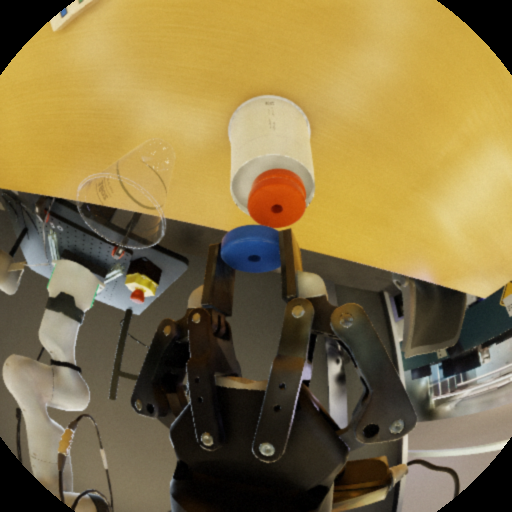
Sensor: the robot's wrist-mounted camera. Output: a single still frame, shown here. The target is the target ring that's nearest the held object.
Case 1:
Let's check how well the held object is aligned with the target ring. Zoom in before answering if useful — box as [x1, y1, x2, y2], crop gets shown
[160, 160, 340, 340]
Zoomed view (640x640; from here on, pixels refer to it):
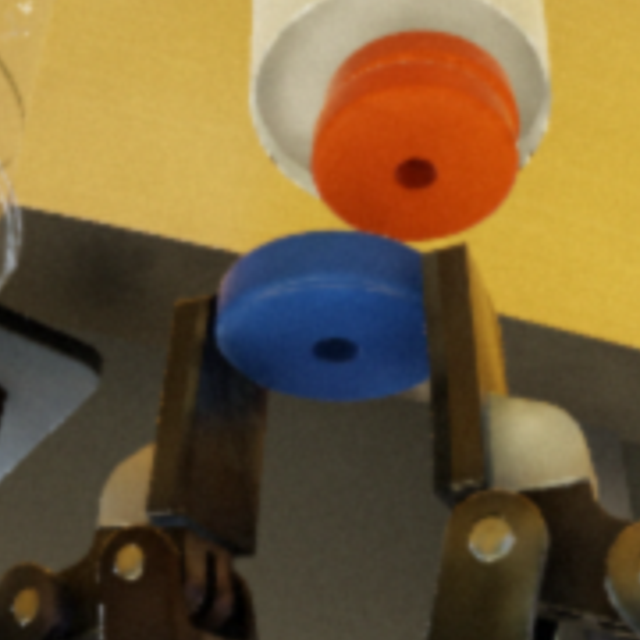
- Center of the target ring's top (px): (415, 175)
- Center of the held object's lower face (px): (337, 297)
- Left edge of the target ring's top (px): (310, 176)
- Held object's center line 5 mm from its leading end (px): (336, 324)
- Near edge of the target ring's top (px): (418, 91)
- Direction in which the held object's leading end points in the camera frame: [0.02, -0.86, 0.51]
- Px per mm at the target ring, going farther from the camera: 4.1
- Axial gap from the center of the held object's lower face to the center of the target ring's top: 25.1 mm
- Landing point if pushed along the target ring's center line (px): (341, 189)
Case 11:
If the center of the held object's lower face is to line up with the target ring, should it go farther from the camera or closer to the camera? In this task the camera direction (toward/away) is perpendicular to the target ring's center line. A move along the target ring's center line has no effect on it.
Closer
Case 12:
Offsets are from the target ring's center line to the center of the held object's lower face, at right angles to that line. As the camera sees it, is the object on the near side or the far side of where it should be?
the far side
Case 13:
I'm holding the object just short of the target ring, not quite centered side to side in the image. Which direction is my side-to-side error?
Leftward.
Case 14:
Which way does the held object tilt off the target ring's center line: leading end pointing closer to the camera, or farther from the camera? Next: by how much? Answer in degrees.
Closer, 5°
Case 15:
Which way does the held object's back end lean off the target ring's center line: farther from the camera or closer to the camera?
Farther
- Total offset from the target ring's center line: 13.8 mm
